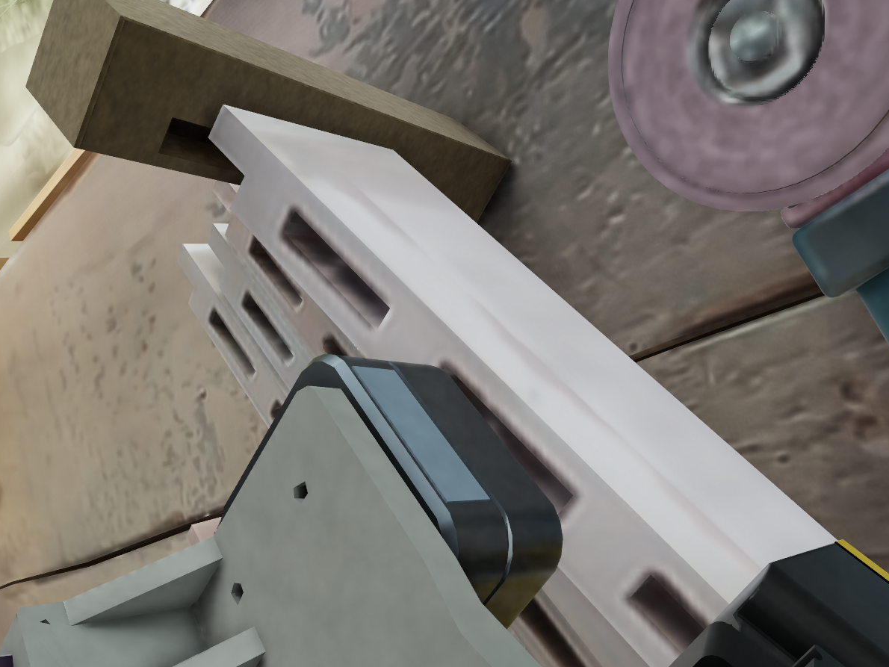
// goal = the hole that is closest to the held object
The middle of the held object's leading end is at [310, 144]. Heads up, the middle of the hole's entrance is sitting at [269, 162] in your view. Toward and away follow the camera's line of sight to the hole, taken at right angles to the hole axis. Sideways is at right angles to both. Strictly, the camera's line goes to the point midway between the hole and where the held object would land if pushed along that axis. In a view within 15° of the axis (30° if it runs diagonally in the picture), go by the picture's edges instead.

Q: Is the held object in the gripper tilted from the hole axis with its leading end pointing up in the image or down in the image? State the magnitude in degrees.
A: 1° up
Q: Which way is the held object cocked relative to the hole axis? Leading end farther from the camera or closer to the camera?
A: Closer
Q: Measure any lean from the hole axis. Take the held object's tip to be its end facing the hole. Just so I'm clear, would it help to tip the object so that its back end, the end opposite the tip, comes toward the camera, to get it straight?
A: Yes
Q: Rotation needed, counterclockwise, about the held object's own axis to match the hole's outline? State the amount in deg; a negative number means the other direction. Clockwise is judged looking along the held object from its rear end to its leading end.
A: -1
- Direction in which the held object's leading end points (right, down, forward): [-0.64, -0.63, 0.44]
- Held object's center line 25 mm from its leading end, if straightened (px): [350, 179]
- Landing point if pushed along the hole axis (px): [297, 132]
